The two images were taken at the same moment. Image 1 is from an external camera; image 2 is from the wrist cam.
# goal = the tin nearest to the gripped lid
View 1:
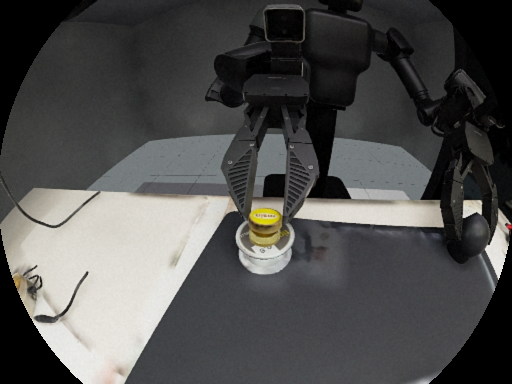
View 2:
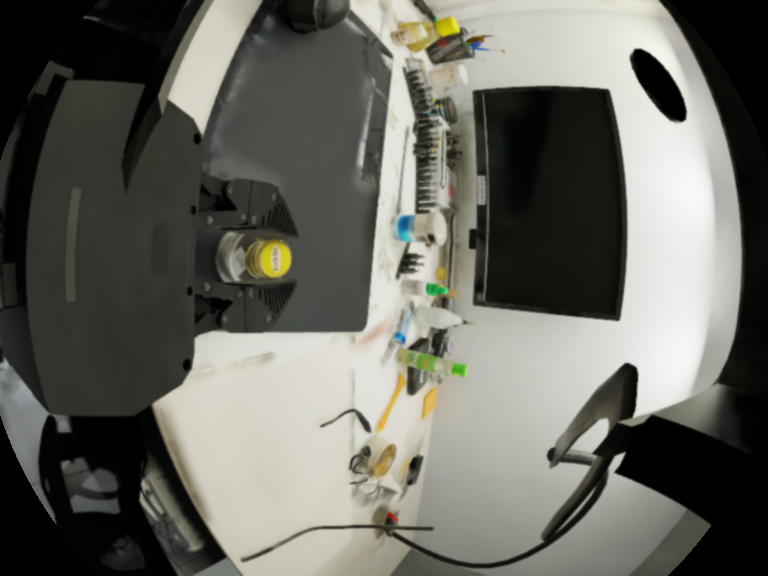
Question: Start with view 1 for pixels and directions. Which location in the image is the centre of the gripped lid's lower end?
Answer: [265, 223]
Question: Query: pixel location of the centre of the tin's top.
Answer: [264, 227]
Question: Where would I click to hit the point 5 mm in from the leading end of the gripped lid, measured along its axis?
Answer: [265, 218]
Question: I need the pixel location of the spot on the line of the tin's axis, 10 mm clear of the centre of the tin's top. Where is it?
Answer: [264, 219]
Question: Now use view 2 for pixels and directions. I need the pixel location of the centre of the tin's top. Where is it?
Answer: [267, 259]
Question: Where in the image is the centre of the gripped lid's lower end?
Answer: [271, 259]
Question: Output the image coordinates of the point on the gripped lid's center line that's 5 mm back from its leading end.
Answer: [274, 259]
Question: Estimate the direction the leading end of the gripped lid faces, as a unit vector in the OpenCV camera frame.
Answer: [-0.73, -0.09, 0.68]
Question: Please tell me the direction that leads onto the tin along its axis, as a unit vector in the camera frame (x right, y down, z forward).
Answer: [-0.84, -0.09, 0.54]
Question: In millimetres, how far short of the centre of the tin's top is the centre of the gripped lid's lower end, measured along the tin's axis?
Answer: 5.7 mm
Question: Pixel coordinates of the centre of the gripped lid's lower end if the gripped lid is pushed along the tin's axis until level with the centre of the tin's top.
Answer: [267, 259]
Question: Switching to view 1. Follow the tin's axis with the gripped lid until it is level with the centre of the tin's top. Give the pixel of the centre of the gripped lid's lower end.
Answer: [265, 227]
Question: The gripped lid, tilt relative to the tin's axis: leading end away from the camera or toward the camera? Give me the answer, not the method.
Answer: toward
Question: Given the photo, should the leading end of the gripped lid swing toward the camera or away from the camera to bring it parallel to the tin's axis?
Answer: away
